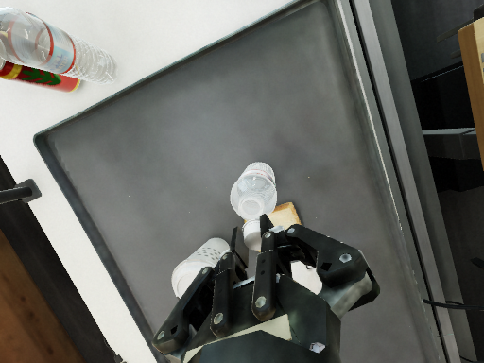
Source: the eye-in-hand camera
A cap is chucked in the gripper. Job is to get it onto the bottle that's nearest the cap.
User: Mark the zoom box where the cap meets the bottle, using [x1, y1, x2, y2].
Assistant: [210, 180, 310, 280]
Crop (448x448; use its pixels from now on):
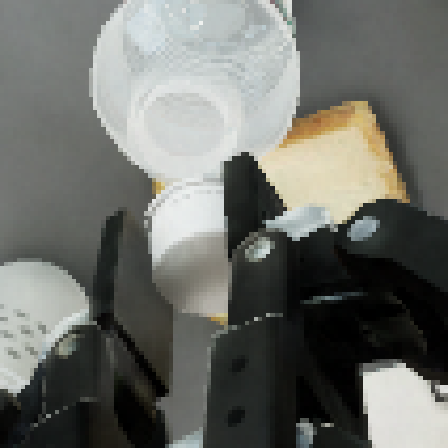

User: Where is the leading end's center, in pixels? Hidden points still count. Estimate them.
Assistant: (205,221)

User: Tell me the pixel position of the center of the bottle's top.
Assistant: (182,135)

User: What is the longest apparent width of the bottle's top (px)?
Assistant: 92 px

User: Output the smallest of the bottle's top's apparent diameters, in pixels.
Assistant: 86 px

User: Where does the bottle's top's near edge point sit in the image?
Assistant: (189,91)

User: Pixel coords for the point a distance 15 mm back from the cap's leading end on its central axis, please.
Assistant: (212,270)

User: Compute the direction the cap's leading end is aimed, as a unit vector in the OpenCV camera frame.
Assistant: [-0.04, -0.49, 0.87]

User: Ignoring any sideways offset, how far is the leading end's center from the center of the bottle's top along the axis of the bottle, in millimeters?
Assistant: Hard to tell at this size: roughly 8 to 31 mm. A closer look would settle it.

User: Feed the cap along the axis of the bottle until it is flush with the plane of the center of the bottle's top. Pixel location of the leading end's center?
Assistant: (208,195)

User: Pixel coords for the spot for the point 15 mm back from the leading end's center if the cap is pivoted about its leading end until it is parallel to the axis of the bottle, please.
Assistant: (201,252)

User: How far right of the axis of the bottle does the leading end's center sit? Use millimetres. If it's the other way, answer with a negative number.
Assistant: 9

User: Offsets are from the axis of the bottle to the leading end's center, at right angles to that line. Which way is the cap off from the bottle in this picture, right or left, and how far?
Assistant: Right, 9 mm

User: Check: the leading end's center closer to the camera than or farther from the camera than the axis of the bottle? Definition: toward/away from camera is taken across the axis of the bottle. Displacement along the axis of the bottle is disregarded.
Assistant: Farther

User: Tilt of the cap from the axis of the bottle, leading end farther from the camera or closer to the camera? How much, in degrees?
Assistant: Closer, 16°

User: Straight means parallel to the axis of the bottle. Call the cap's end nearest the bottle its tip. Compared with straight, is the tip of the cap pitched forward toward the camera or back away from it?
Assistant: The tip is pitched forward toward the camera.

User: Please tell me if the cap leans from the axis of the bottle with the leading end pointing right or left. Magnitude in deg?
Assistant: Left, 11°
